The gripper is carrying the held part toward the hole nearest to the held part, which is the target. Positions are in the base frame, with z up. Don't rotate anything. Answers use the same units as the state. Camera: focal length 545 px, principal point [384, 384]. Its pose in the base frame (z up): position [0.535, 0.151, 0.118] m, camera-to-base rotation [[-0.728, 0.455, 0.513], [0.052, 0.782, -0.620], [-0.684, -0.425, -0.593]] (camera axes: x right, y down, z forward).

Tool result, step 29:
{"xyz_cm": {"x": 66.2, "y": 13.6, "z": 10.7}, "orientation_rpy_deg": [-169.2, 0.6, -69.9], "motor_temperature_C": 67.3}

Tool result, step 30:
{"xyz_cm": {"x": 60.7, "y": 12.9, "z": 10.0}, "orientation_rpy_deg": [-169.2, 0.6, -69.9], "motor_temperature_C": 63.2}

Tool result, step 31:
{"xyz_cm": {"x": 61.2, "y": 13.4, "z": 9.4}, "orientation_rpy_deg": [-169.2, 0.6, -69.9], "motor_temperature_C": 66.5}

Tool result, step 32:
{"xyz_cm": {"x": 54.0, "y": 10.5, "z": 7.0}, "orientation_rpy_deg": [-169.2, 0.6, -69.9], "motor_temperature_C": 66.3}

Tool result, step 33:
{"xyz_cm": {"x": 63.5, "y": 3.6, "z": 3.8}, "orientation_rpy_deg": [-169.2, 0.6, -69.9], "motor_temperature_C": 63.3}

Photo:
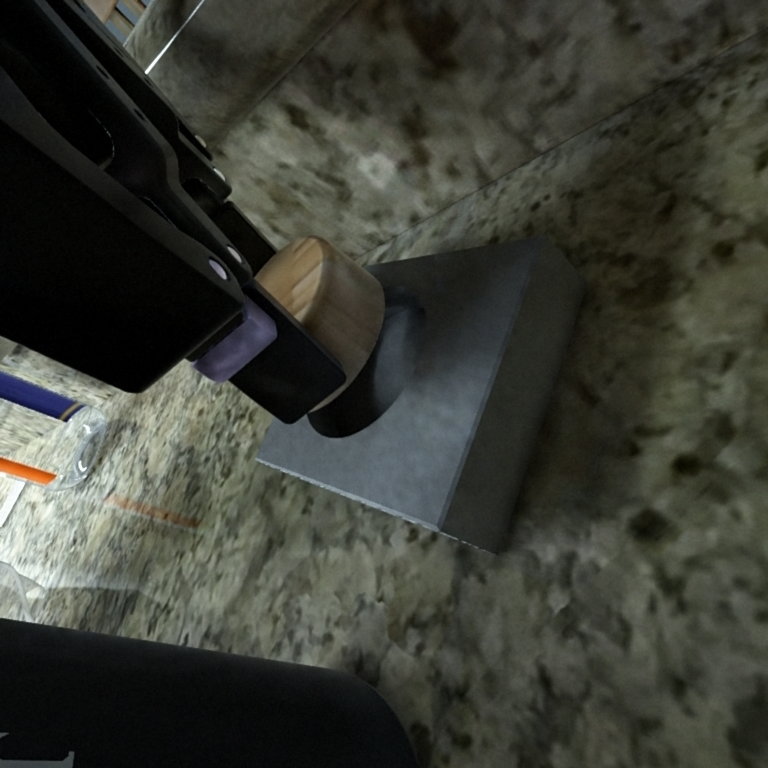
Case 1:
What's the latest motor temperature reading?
63.3 C
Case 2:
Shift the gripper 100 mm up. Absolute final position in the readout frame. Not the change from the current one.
{"x": 63.5, "y": 3.6, "z": 13.8}
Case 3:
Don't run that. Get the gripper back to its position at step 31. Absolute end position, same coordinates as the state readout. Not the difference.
{"x": 61.2, "y": 13.4, "z": 9.4}
